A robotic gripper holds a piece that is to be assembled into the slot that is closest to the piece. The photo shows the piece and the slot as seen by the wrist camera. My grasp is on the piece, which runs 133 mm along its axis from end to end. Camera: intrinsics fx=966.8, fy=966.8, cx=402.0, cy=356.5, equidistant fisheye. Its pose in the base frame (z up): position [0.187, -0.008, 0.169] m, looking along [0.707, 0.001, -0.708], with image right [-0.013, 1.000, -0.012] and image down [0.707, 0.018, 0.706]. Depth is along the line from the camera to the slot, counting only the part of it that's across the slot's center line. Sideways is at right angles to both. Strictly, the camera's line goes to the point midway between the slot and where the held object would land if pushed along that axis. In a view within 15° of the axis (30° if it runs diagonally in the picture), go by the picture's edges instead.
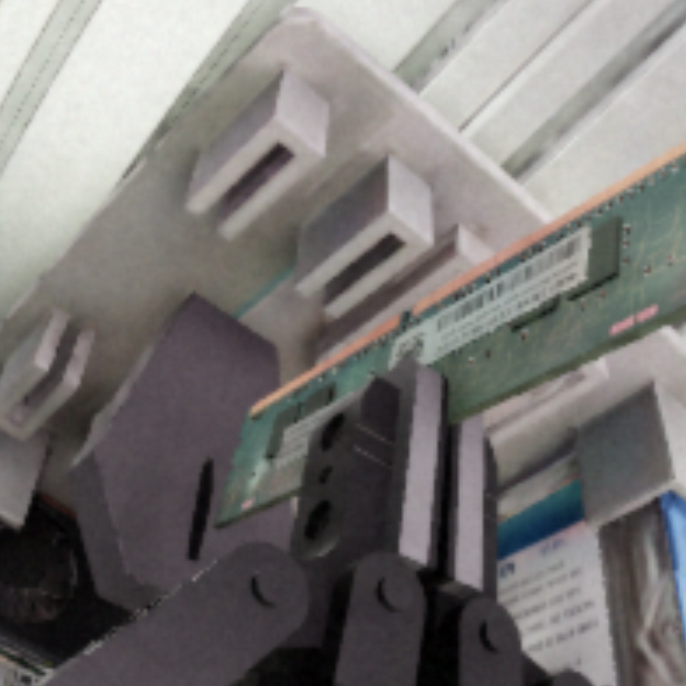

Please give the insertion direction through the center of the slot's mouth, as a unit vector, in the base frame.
[0.72, -0.69, 0.00]
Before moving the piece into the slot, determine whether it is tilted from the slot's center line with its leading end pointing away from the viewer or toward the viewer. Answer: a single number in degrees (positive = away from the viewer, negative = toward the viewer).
15
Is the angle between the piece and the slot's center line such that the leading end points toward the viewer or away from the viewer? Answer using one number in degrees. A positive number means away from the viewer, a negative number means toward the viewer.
15
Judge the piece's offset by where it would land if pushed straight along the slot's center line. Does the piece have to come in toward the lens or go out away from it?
out
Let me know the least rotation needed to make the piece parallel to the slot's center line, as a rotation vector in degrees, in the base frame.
[-10, -11, -5]
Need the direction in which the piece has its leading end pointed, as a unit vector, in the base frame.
[0.76, -0.60, -0.25]
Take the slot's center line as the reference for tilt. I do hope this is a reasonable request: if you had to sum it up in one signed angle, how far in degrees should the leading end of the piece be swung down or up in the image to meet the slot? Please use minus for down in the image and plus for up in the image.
-4°
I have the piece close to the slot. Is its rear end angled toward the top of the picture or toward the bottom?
Bottom
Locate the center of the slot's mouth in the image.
[202, 507]
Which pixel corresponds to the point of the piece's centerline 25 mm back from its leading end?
[289, 437]
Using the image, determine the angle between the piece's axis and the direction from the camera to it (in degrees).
32
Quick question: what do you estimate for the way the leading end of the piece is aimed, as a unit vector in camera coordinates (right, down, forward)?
[-0.61, 0.34, 0.71]
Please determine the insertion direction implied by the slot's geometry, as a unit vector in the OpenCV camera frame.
[-0.70, 0.50, 0.51]
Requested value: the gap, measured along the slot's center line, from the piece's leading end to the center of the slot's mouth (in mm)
25.9
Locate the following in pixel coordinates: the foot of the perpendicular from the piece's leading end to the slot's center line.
[265, 463]
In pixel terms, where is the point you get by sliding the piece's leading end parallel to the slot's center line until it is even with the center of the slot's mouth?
[169, 513]
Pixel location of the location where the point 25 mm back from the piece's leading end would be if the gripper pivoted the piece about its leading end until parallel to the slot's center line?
[303, 416]
